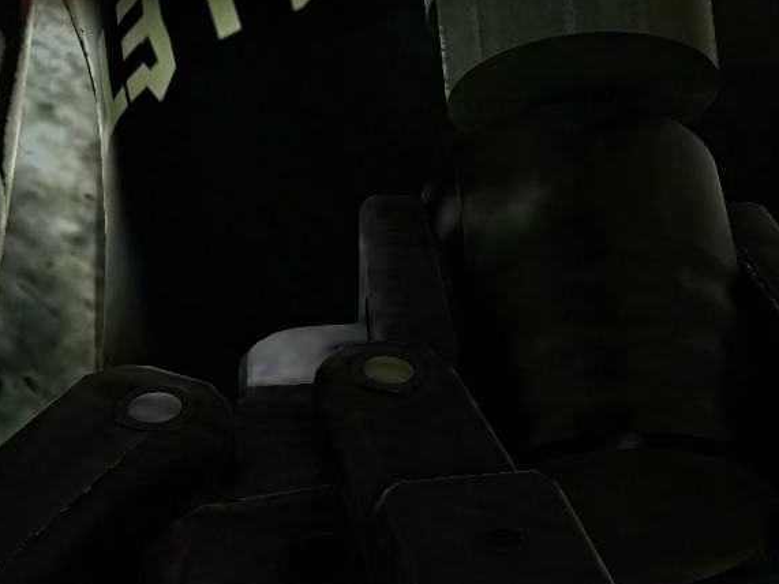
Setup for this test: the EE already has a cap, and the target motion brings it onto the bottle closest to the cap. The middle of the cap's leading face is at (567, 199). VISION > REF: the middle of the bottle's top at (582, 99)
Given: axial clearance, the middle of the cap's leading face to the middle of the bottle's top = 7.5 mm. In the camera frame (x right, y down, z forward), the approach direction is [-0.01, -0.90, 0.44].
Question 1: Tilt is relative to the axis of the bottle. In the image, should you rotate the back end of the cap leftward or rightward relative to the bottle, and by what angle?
Leftward, 2°

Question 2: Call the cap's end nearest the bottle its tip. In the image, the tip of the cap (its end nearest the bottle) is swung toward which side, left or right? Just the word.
left

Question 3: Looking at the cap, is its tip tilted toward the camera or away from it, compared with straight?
away

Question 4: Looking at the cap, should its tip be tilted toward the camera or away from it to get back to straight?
toward

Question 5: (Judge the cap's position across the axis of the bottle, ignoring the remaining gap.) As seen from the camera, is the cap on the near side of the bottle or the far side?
far
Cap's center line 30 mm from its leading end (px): (604, 454)
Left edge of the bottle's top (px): (446, 113)
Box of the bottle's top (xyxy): [447, 32, 719, 156]
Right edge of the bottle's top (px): (721, 84)
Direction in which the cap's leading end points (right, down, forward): [0.01, -0.76, 0.65]
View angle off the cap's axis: 52°
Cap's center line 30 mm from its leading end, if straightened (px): (596, 484)
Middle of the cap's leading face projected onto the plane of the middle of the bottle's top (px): (561, 135)
